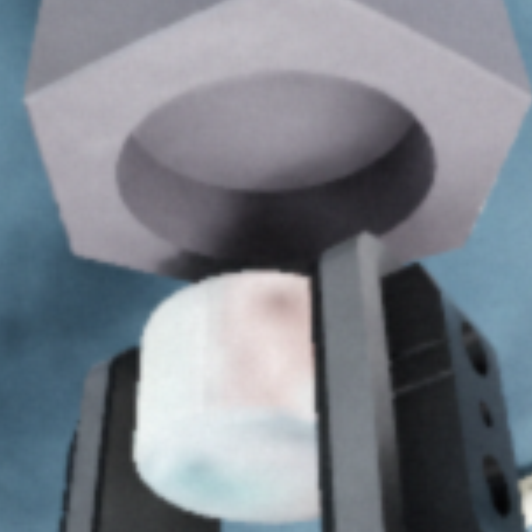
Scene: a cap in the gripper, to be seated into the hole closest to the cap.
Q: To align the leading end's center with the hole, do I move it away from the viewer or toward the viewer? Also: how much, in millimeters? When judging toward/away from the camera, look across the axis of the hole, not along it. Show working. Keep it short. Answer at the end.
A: Leading end at (264, 343), hole at (277, 181)
Gap along the axis ≈ 8.9 mm
Pushed straight in, it lands at (261, 284)
Its miss has a component of 101.1 px away from the viewer
Scale that way ≈ 4.25 px/mm
Offset = 101.1 / 4.25 = 23.8 mm
So: Toward, 23.8 mm

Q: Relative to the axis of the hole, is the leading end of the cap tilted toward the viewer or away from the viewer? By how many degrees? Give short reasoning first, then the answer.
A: If it were straight, the cap would be seen about 66° from end-on
It's seen about 55° from end-on
Its rear end leans 66 - 55 = 11° toward the viewer, so its leading end points away from the viewer
So: Away, 11°

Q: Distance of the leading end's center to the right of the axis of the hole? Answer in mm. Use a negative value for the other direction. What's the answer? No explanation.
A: -2.6

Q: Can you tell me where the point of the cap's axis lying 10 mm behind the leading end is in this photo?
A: (262, 409)

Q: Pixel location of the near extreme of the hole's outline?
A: (273, 70)

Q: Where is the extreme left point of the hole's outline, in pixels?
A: (117, 192)

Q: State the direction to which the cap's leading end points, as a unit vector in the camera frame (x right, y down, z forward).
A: [0.01, -0.84, 0.54]

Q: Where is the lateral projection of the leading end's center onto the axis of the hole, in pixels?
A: (281, 249)

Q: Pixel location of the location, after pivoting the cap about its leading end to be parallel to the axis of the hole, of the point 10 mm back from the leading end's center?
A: (267, 414)

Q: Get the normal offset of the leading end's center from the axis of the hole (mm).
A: 23.9 mm
